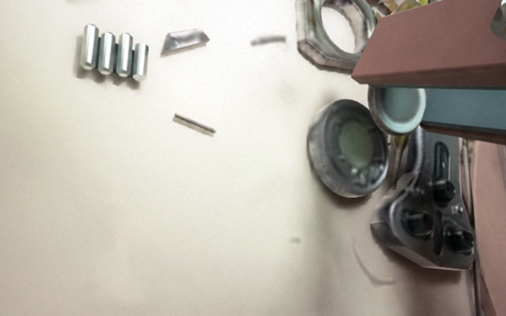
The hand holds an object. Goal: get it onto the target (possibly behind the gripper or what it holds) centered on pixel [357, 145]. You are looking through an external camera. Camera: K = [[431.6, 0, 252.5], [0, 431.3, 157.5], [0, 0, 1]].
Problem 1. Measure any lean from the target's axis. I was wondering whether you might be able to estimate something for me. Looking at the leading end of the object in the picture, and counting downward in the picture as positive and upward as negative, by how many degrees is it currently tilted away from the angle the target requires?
-10°
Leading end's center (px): (394, 99)

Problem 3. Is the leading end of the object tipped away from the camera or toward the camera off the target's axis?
Away

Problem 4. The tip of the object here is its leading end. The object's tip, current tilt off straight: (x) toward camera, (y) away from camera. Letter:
y
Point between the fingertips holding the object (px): (411, 77)
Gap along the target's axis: 13.4 mm
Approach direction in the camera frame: [-0.54, 0.22, 0.81]
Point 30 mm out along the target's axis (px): (438, 118)
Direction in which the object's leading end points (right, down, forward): [-0.47, 0.01, 0.88]

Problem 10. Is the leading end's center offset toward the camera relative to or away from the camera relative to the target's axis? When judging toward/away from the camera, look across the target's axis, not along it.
Away
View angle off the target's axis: 49°
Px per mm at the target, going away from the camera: 2.0

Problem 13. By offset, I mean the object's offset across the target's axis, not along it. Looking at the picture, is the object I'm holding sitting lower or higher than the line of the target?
higher
